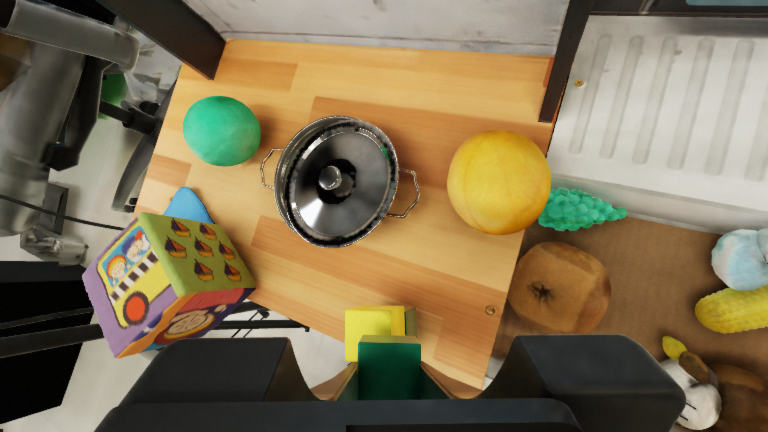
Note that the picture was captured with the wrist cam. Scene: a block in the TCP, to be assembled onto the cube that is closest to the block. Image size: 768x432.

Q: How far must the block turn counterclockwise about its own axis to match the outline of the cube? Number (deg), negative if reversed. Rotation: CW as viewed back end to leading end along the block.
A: +2

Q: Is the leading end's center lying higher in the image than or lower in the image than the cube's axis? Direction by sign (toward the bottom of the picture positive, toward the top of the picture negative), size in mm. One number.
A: +11

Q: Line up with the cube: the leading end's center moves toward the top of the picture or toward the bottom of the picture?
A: Up

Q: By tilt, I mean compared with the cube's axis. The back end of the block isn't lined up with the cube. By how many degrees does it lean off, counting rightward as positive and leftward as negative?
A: +20°

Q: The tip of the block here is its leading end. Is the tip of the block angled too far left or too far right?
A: Too far left

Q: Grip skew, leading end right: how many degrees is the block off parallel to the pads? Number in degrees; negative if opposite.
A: +1

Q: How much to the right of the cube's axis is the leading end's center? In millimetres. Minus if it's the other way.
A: +16

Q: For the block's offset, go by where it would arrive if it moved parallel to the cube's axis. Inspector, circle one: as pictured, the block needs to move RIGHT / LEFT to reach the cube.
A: Left

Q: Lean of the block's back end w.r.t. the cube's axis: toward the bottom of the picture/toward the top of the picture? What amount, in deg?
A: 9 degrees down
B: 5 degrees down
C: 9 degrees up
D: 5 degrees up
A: D

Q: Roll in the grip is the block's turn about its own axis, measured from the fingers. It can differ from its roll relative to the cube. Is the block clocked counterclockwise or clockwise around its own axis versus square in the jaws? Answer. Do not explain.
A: Clockwise

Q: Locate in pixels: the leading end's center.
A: (388, 363)

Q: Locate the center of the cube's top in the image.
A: (367, 336)

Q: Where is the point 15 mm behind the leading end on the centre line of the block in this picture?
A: (388, 370)

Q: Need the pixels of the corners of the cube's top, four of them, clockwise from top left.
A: (344, 309), (390, 310), (392, 365), (344, 361)

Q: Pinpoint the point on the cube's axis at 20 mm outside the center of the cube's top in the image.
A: (352, 344)

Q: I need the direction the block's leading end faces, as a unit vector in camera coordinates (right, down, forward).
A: [0.00, 0.24, 0.97]

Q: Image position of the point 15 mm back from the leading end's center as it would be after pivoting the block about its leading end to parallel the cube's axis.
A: (378, 372)

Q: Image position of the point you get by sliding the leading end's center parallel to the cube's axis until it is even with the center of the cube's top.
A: (393, 359)
